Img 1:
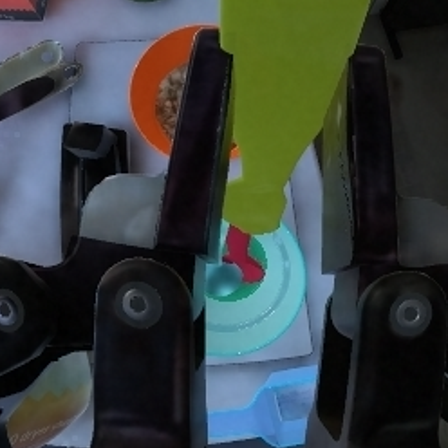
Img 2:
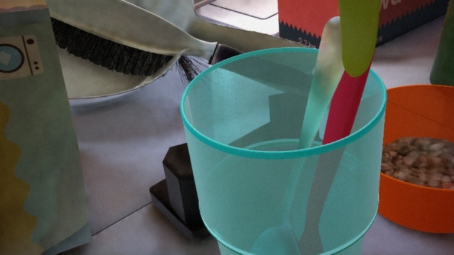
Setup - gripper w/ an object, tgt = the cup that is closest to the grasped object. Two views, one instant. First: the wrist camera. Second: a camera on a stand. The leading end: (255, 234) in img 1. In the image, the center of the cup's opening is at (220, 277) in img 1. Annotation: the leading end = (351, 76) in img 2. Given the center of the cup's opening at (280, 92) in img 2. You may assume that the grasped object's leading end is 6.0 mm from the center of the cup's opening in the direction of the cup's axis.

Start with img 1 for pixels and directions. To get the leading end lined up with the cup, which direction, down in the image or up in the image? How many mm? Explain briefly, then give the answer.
Leading end at (255, 234), cup at (220, 277)
Gap along the axis ≈ 6.0 mm
Pushed straight in, it lands at (255, 234)
Its miss has a component of 44.6 px up in the image
Scale that way ≈ 1.92 px/mm
Offset = 44.6 / 1.92 = 23.2 mm
Answer: 23.2 mm down

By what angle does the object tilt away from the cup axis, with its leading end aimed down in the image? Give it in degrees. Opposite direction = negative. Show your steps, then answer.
Leading end at (255, 234)
50 mm back along its center line: (262, 208)
If it were straight, that would be at (261, 231)
The difference has a component of 23.0 px up in the image
At about 2.56 px/mm, that's 23.0 / 2.56 = 9.0 mm
Its rear end leans asin(9.0 / 50) = 10° that way, so its leading end points down in the image
Answer: 10

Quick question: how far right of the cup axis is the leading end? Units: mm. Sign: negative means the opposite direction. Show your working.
Leading end at (255, 234), cup at (220, 277)
Gap along the axis ≈ 6.0 mm
Pushed straight in, it lands at (255, 234)
Its miss has a component of 34.4 px right
Scale that way ≈ 2.02 px/mm
Offset = 34.4 / 2.02 = 17.0 mm
Answer: 17.0
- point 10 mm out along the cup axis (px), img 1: (219, 279)
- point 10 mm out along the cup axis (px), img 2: (279, 71)
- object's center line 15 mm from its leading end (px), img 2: (357, 41)
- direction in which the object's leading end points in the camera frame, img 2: [-0.05, 0.88, 0.48]
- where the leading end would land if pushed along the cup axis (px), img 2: (350, 89)
